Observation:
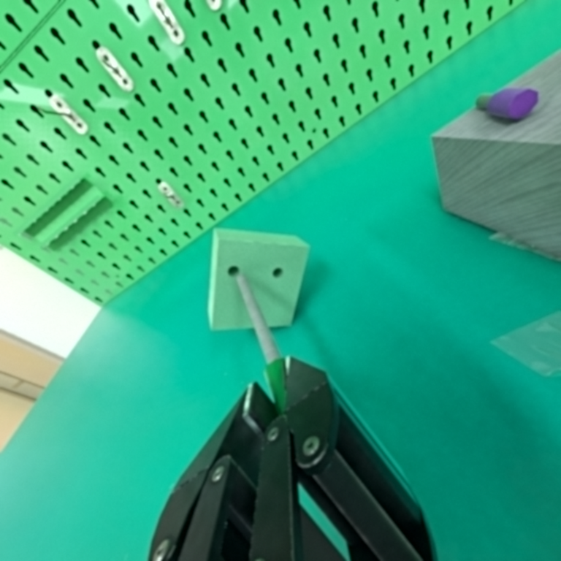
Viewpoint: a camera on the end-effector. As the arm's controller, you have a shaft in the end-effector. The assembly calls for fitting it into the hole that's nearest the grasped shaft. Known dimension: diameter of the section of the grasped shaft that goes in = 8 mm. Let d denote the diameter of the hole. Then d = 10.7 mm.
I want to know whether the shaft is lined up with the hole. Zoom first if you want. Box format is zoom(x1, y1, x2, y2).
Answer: zoom(190, 230, 290, 330)
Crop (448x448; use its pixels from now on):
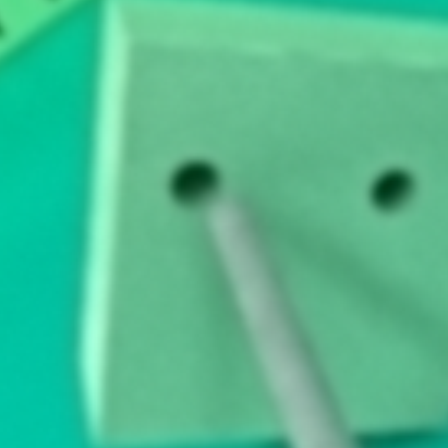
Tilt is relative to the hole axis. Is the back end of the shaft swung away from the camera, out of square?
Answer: Yes
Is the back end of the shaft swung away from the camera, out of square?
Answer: Yes
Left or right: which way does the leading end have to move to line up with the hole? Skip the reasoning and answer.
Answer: left
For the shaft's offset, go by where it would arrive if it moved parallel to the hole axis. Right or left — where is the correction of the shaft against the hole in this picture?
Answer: Left
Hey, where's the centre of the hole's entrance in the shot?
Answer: [196, 185]
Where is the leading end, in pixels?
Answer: [227, 207]
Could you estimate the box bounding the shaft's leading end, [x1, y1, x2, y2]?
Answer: [210, 192, 244, 222]
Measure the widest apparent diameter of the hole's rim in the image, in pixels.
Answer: 56 px
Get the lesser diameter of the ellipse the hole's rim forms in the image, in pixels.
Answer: 50 px
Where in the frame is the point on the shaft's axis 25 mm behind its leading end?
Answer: [258, 282]
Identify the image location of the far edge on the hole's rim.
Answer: [206, 207]
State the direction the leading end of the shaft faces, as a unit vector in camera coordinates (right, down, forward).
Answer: [-0.34, -0.52, 0.78]
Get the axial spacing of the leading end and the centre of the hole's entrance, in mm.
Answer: 12 mm
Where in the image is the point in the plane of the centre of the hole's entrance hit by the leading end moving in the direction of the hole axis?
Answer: [216, 182]
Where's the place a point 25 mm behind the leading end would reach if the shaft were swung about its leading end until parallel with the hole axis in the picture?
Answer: [256, 269]
